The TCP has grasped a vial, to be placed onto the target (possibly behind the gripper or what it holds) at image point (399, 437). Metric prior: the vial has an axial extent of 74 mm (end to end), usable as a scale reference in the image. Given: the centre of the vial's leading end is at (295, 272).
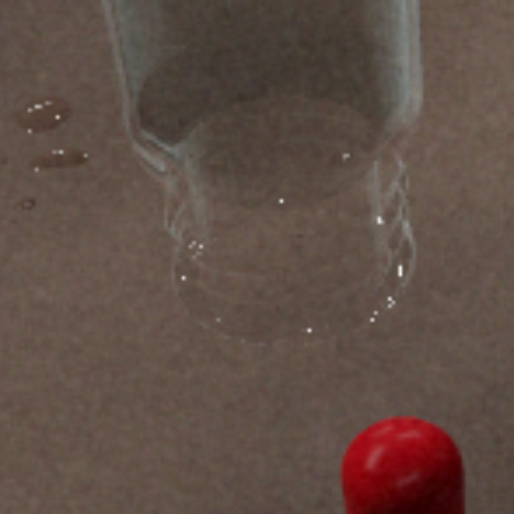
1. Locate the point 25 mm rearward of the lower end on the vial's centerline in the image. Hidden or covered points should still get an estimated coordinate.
(266, 43)
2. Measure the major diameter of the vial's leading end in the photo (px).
243 px
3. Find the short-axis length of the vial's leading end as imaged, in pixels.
149 px
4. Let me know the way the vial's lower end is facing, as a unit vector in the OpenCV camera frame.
[0.04, 0.72, 0.70]
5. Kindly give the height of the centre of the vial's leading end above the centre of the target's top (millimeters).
16.7 mm
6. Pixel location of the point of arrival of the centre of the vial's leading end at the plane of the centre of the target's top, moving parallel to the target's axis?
(312, 399)
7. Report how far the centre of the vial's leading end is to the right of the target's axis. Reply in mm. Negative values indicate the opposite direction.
-8.4
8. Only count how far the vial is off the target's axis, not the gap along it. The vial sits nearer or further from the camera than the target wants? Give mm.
Further, 7.0 mm.
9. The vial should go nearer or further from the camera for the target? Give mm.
Nearer, 7.0 mm.
